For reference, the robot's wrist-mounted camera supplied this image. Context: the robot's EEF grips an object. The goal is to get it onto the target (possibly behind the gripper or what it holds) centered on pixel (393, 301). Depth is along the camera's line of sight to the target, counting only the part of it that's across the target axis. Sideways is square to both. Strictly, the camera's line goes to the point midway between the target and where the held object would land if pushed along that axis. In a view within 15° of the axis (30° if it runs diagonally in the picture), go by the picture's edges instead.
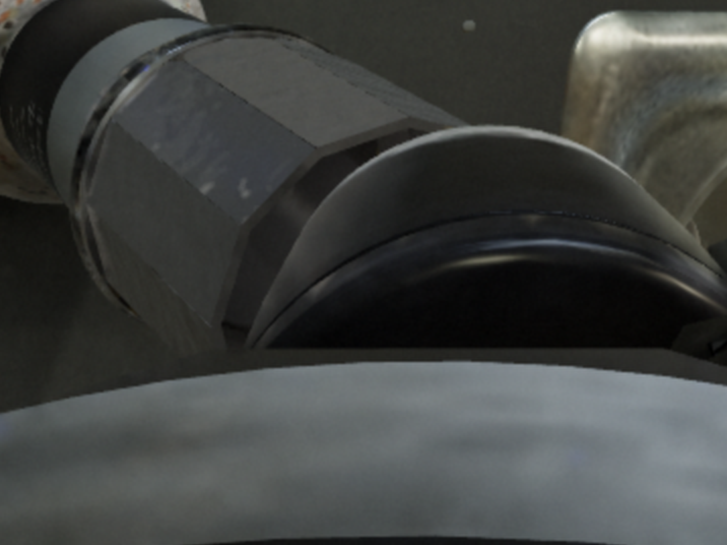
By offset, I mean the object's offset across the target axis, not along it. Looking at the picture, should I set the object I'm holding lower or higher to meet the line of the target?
lower
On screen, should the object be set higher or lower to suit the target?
lower
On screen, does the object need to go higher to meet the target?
No
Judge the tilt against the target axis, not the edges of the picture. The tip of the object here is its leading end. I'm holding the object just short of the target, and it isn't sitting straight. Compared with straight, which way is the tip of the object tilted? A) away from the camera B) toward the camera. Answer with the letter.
A
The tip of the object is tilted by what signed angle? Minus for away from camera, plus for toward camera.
-22°
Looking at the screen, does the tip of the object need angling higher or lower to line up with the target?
Lower
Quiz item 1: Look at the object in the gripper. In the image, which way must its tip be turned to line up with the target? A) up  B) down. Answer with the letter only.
B
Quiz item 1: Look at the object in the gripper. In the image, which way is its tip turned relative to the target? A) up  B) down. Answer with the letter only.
A
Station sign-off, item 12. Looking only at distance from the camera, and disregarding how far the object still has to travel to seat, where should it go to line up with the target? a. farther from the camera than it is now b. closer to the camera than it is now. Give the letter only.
b
